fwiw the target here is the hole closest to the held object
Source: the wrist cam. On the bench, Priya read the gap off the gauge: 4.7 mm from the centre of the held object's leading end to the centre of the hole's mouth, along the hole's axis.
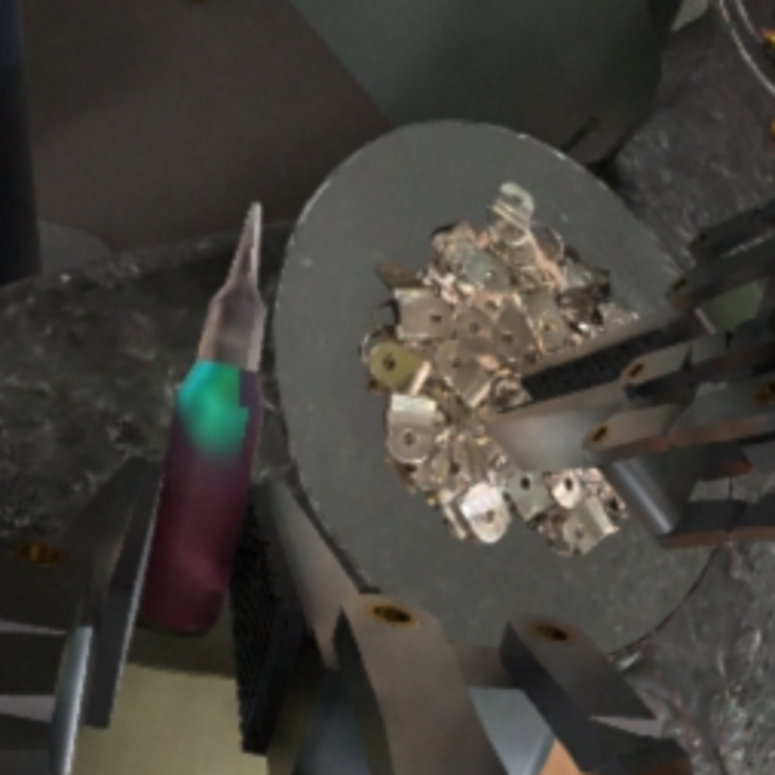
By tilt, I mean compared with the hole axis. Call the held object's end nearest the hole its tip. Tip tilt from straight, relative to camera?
5° away from the camera.
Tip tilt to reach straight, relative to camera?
5° toward the camera.
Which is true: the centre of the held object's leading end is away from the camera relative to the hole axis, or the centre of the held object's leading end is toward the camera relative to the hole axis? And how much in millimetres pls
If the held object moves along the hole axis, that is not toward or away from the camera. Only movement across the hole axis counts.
Can't tell exactly from this view: somewhere between 20 mm toward and 7 mm toward. I'd look again from closer, or from another side.
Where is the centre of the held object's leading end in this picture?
(178, 616)
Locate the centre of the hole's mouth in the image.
(165, 623)
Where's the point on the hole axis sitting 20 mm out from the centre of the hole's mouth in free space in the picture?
(182, 535)
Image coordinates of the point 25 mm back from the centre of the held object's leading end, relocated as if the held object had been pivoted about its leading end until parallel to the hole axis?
(201, 496)
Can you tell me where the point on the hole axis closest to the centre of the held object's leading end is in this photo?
(169, 603)
